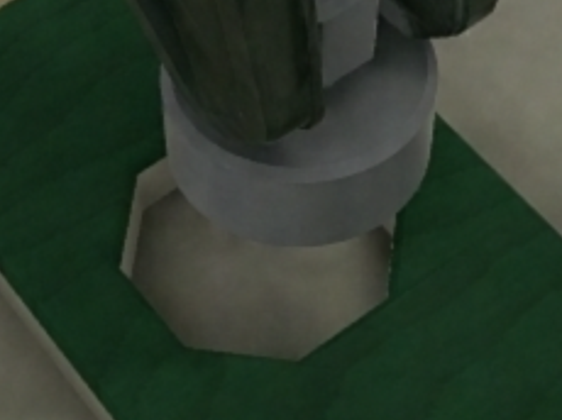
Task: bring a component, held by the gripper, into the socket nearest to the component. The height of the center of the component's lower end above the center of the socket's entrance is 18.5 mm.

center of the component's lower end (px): (297, 144)
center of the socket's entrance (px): (258, 230)
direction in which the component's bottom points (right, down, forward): [0.12, 0.58, 0.81]
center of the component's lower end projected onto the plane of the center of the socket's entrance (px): (296, 232)
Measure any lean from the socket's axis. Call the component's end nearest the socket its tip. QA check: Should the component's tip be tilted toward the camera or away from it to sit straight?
The tip should be tilted 5° away from the camera.
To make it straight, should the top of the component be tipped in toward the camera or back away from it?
It should be tipped 5 degrees in toward the camera.
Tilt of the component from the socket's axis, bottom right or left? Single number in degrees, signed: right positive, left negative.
0
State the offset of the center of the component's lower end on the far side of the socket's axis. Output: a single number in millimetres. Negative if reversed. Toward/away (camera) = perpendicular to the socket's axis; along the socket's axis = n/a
-0.3
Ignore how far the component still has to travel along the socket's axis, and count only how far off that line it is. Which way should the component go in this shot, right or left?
It should go left.
